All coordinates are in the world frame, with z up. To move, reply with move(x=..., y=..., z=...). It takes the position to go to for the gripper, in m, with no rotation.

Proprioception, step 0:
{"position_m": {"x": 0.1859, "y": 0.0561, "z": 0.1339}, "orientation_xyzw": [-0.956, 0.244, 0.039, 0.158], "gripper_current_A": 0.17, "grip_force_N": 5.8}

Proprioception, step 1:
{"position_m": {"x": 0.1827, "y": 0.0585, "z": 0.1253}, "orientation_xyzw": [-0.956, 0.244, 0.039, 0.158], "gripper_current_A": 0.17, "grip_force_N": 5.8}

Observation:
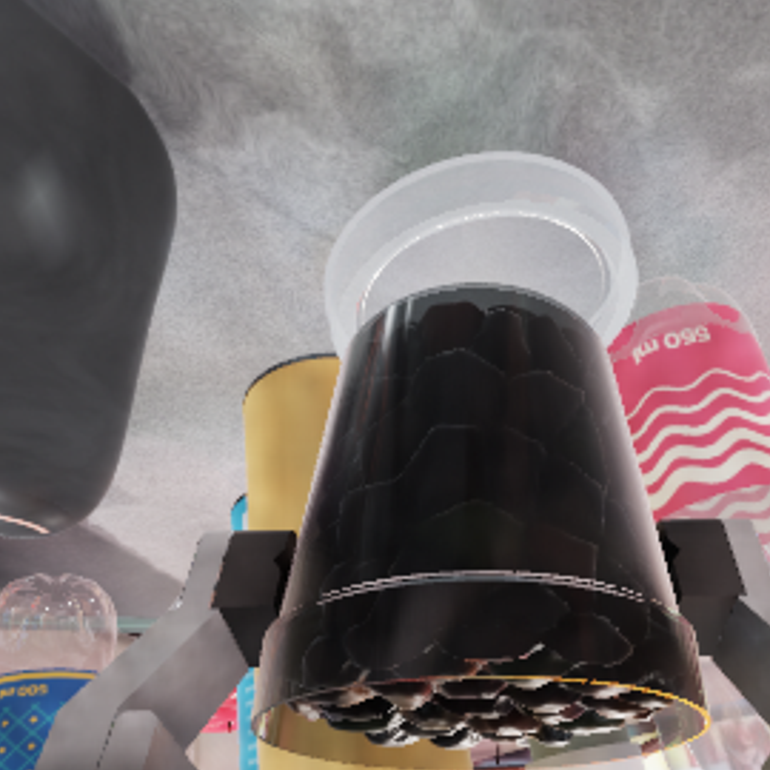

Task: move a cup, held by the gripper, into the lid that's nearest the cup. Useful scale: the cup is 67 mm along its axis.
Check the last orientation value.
[-0.956, 0.244, 0.039, 0.158]

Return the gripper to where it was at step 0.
move(x=0.1859, y=0.0561, z=0.1339)

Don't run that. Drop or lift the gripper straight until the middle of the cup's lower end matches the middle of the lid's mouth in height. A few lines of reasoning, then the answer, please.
Now at {"x": 0.1827, "y": 0.0585, "z": 0.1253}
Move by {"x": 0.0000, "y": 0.0000, "z": -0.0241}
x: 0.1827 + 0.0000 = 0.1827
y: 0.0585 + 0.0000 = 0.0585
z: 0.1253 - 0.0241 = 0.1012
Final answer: move(x=0.1827, y=0.0585, z=0.1012)
